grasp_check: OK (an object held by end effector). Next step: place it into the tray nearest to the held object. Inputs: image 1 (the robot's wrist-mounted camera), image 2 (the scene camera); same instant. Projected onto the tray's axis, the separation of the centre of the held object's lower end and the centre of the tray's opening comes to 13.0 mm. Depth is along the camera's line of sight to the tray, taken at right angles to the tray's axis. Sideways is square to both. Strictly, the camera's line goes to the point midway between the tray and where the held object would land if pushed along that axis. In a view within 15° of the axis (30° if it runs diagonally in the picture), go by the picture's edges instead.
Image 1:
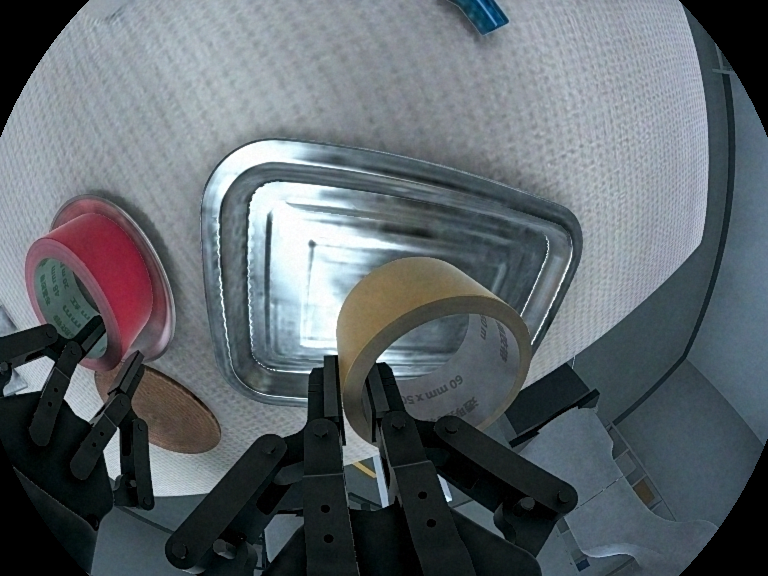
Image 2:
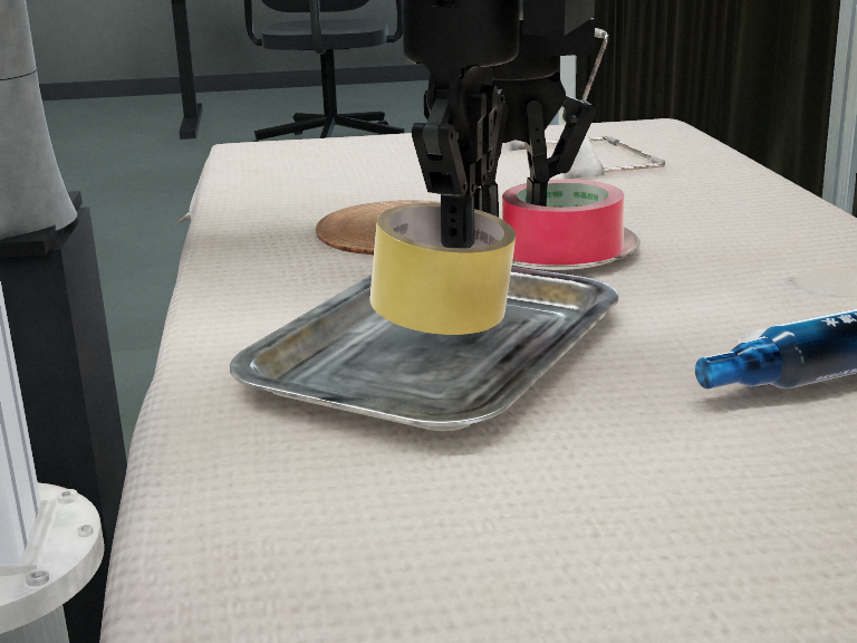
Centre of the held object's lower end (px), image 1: (412, 330)
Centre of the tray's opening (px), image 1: (411, 317)
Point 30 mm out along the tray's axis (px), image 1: (425, 348)
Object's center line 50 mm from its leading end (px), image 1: (442, 382)
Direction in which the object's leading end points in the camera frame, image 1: [-0.19, -0.35, 0.92]
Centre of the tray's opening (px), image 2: (436, 324)
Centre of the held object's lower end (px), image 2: (437, 305)
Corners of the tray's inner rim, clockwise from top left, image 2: (230, 368), (415, 257), (612, 286), (466, 420)
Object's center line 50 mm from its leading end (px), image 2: (445, 235)
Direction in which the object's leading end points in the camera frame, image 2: [-0.10, 0.90, 0.42]
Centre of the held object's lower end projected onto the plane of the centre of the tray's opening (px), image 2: (437, 322)
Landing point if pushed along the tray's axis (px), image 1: (407, 318)
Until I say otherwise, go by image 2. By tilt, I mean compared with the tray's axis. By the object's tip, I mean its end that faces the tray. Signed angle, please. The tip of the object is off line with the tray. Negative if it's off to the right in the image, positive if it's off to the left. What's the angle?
7°
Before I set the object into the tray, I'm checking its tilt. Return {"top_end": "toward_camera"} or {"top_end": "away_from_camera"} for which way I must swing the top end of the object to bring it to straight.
{"top_end": "away_from_camera"}
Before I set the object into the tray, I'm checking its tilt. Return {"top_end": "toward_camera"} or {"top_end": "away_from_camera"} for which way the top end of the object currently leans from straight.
{"top_end": "toward_camera"}
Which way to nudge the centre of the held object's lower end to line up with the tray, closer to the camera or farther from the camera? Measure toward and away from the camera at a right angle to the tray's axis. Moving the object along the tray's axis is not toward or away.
Closer
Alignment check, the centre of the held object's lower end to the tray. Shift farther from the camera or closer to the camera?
Closer
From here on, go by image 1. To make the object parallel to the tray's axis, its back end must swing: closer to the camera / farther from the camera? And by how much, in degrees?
Farther, 7°
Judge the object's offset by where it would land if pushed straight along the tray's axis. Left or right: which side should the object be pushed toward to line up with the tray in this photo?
right
